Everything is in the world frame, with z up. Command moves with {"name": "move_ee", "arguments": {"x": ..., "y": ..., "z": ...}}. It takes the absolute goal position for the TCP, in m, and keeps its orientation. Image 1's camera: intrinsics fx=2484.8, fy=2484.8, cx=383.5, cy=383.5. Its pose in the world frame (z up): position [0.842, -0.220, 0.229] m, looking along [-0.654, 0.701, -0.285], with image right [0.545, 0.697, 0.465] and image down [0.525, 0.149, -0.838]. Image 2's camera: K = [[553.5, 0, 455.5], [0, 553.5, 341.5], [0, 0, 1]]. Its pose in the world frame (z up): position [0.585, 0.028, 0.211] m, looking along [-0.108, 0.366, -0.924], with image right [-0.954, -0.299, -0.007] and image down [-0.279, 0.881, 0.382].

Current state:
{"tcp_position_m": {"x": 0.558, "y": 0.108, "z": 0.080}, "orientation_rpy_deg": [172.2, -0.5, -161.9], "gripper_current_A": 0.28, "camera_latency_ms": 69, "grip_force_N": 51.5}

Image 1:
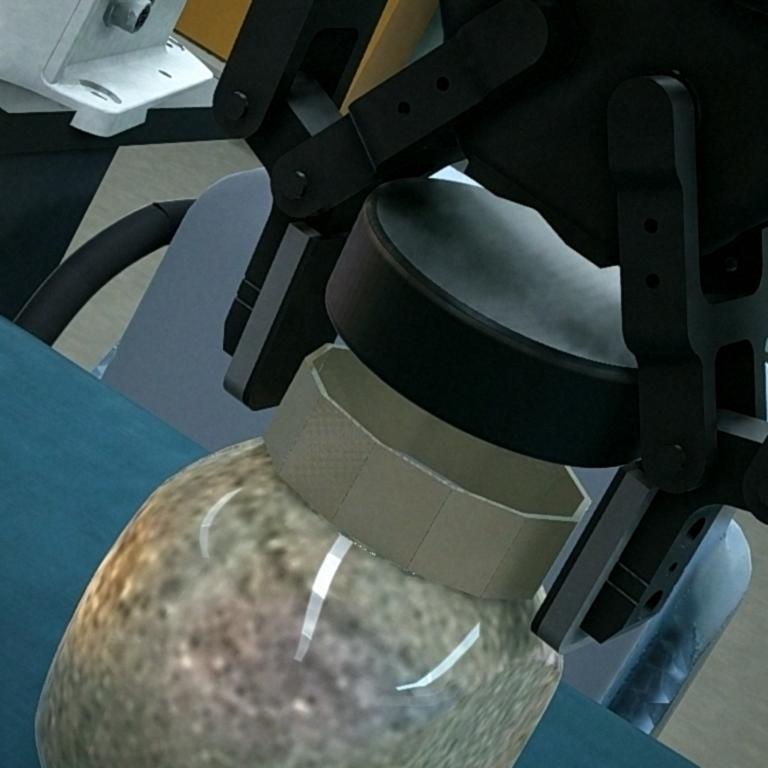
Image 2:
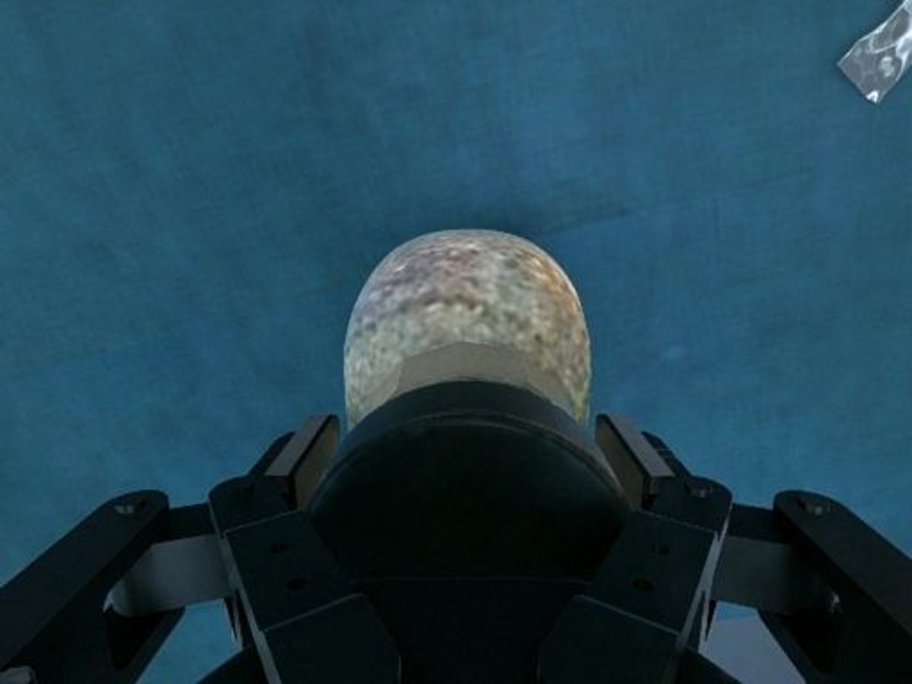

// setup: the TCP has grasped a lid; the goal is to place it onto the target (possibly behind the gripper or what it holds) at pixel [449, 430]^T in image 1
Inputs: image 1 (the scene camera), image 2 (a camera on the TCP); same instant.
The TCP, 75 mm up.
{"name": "move_ee", "arguments": {"x": 0.558, "y": 0.108, "z": 0.155}}
